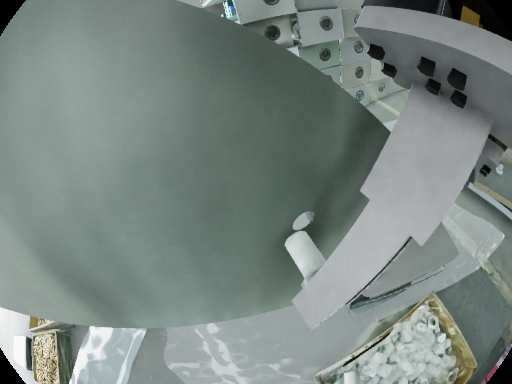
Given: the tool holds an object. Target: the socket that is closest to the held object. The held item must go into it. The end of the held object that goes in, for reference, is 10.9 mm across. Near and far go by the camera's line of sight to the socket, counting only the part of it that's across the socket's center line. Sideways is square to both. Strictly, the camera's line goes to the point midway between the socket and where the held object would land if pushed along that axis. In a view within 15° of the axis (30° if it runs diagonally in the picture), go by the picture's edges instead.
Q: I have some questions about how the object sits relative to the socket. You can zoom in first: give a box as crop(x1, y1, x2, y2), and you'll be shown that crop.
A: crop(240, 200, 350, 310)
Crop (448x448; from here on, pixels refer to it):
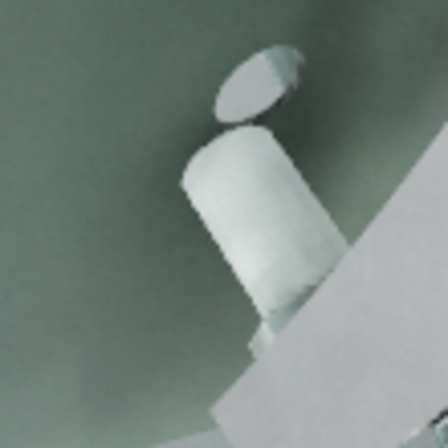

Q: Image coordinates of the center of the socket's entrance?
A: (260, 87)

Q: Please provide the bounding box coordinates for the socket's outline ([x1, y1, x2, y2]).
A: [214, 45, 303, 127]

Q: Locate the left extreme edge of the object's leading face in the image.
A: (181, 184)

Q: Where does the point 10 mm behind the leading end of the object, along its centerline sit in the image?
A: (272, 229)

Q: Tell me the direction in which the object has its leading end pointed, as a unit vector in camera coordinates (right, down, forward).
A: [-0.41, -0.66, 0.63]

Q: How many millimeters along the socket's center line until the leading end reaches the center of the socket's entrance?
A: 2.0 mm

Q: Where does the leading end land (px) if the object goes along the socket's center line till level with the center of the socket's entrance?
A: (214, 143)

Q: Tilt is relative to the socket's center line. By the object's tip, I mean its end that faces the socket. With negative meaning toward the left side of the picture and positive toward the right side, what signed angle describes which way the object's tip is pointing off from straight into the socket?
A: +3°

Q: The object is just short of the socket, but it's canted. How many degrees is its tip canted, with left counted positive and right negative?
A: -3°

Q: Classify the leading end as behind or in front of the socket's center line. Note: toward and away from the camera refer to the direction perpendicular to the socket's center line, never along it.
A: behind

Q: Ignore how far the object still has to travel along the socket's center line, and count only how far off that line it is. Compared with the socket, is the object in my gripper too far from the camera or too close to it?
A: It's too far from the camera.

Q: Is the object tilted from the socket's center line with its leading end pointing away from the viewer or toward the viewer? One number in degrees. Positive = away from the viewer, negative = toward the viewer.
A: -8

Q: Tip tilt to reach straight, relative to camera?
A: 8° away from the camera.

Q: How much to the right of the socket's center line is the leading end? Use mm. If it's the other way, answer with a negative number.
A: -7.5

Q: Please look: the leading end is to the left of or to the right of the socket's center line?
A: left

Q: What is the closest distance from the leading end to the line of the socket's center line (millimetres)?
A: 8.1 mm
